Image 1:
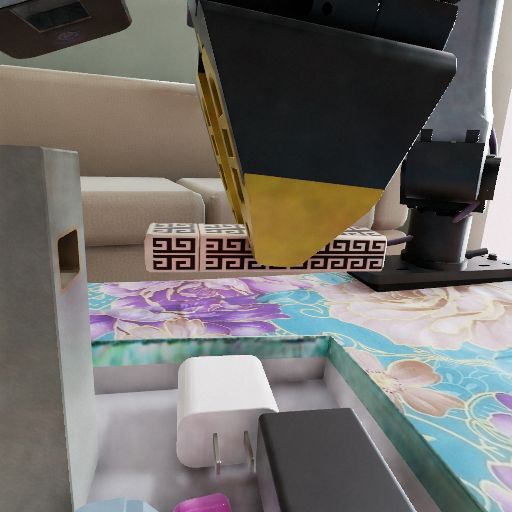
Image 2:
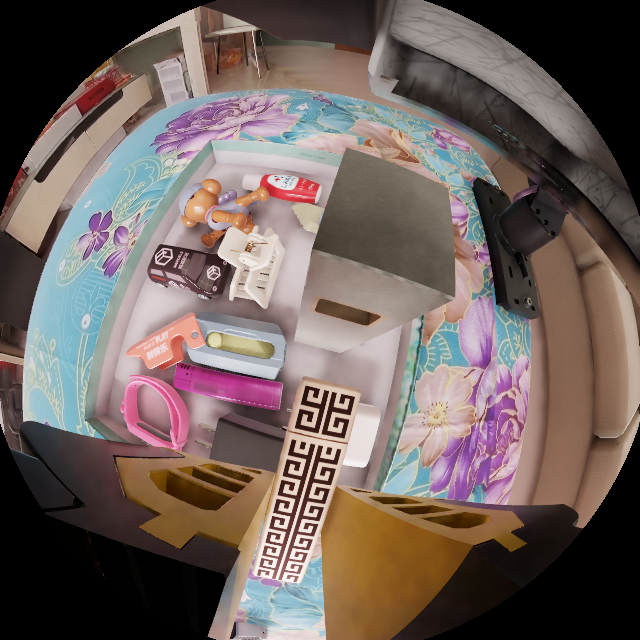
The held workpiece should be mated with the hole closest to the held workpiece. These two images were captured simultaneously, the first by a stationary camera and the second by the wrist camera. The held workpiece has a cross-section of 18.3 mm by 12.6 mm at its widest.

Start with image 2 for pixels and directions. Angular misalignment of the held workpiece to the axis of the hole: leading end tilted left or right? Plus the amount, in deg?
0°

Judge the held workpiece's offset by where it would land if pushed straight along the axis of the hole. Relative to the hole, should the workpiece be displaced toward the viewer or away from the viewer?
Away from the viewer

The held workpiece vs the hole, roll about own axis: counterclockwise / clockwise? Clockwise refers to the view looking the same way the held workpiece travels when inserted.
counterclockwise

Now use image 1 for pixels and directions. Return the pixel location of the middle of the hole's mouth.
[69, 257]

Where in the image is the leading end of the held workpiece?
[146, 246]

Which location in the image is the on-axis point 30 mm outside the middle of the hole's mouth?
[166, 256]

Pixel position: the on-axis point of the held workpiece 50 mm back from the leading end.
[294, 247]

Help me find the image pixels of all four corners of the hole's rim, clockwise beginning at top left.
[57, 240], [76, 228], [80, 271], [61, 291]

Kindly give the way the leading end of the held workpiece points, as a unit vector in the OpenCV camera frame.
[-0.98, 0.00, -0.19]

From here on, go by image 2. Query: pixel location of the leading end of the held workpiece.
[330, 382]

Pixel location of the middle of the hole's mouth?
[346, 313]

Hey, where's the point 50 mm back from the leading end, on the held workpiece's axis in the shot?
[293, 518]

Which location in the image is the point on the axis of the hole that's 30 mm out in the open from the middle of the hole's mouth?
[325, 400]

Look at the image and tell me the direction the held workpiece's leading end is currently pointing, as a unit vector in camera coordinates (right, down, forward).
[0.24, -0.94, 0.25]

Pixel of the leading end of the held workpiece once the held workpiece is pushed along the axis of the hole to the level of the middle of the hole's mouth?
[347, 310]

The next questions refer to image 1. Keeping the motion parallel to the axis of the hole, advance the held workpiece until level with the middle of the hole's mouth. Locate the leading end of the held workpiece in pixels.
[68, 246]

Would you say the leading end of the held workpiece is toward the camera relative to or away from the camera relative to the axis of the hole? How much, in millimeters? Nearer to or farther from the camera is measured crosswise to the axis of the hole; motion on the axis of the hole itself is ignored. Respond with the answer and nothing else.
toward, 1.4 mm

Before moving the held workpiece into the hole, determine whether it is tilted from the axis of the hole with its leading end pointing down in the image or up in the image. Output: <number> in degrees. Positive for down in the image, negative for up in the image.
0
